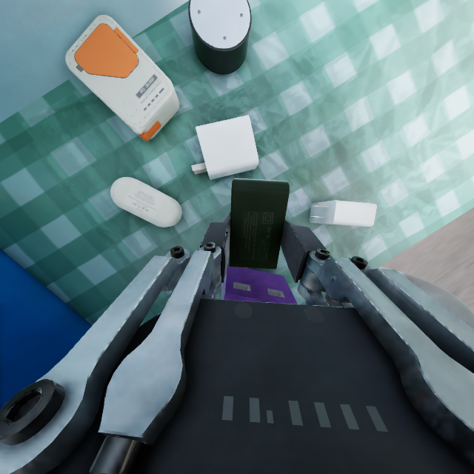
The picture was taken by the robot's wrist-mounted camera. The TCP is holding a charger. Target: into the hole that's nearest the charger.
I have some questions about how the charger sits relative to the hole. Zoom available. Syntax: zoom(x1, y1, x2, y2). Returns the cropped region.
zoom(200, 200, 310, 310)
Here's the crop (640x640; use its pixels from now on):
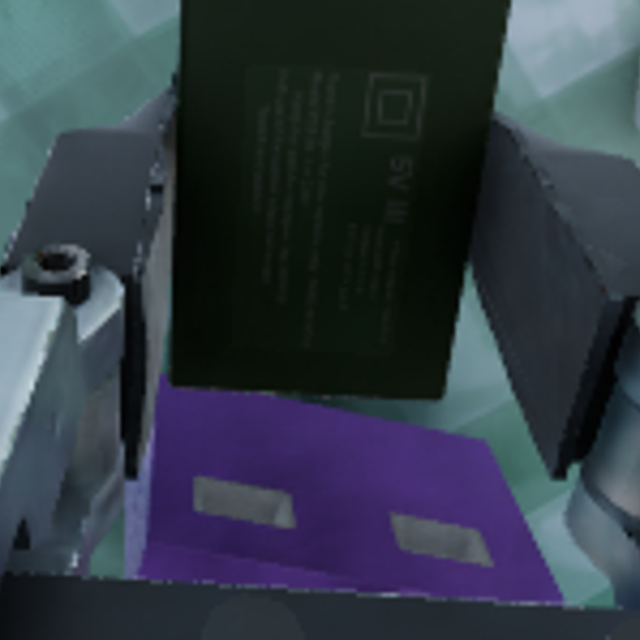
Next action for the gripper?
Tilt the charger's rear end 12° to the right, pivoting on its leading end. Roll it 3° anticlockwise, as seen from its rear end. Shift the charger 1.2 mm toward the viewer. Then push it straight in.
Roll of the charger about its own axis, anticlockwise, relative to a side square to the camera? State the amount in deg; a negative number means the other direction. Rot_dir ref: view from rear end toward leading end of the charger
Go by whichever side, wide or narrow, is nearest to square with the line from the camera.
6
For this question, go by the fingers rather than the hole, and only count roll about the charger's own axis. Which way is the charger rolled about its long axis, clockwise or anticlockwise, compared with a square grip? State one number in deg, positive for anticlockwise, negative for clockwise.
1
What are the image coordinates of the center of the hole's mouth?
[243, 501]
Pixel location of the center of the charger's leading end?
[285, 387]
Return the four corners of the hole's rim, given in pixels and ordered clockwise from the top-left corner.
[200, 477], [284, 494], [288, 526], [200, 509]
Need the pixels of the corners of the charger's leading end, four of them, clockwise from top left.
[243, 374], [325, 379], [329, 400], [243, 395]
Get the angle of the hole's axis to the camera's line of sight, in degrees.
51°
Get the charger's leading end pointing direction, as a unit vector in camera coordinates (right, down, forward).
[-0.05, 0.93, 0.37]
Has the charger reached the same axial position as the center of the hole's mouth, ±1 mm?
no
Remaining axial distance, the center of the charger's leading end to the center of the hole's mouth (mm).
24.3 mm
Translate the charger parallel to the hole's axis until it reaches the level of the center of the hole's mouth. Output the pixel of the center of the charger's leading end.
[245, 497]
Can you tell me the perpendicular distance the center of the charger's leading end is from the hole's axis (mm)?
1.2 mm
